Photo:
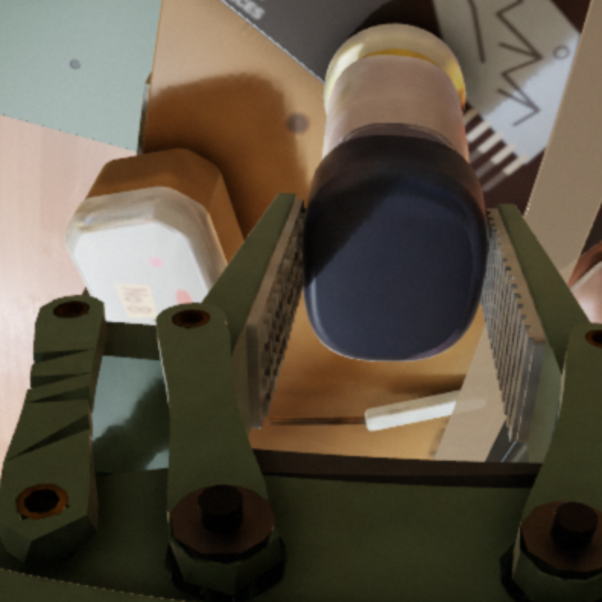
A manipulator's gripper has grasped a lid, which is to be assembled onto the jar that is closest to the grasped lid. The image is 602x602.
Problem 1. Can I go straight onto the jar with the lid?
Not yet. Move the lid 4 mm to the far side. Then push it straight on.
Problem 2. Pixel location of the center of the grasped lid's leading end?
[394, 237]
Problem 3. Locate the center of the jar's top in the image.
[395, 207]
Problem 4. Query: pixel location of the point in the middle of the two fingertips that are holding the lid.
[394, 243]
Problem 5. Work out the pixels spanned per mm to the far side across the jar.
2.9
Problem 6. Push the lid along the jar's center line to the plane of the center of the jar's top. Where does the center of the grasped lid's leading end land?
[394, 194]
